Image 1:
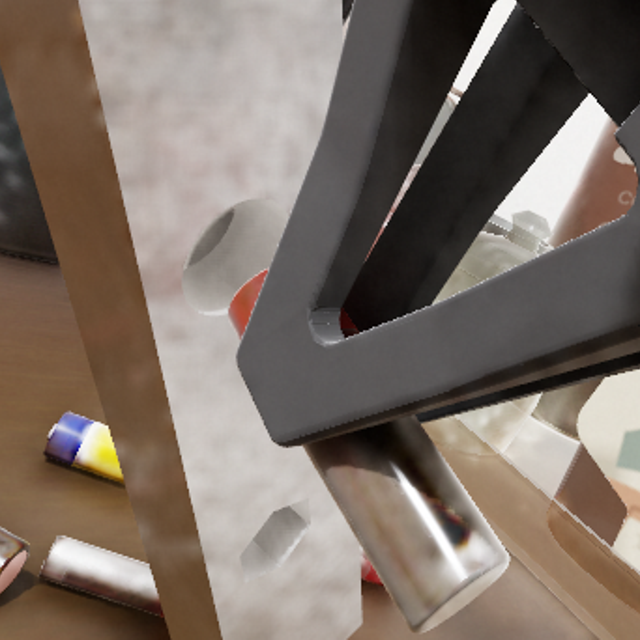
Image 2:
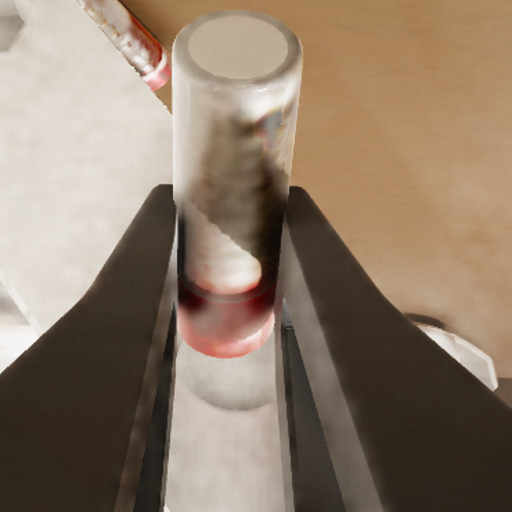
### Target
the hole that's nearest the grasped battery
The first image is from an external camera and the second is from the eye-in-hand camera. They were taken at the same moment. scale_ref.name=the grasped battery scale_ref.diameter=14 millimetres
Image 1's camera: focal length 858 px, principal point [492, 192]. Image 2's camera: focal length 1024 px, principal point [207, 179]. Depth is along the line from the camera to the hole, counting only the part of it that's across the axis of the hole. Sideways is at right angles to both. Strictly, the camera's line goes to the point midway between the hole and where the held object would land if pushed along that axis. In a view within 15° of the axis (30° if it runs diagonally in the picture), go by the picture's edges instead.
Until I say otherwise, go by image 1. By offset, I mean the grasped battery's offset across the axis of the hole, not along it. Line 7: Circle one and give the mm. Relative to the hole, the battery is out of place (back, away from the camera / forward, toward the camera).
Back, away from the camera, 2 mm

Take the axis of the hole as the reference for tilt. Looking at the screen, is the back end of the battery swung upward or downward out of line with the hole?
downward

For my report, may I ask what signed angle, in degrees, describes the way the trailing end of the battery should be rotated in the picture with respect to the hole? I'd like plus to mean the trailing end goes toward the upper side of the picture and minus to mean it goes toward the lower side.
+18°

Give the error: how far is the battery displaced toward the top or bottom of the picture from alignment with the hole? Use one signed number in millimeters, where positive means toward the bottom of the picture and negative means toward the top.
+1 mm
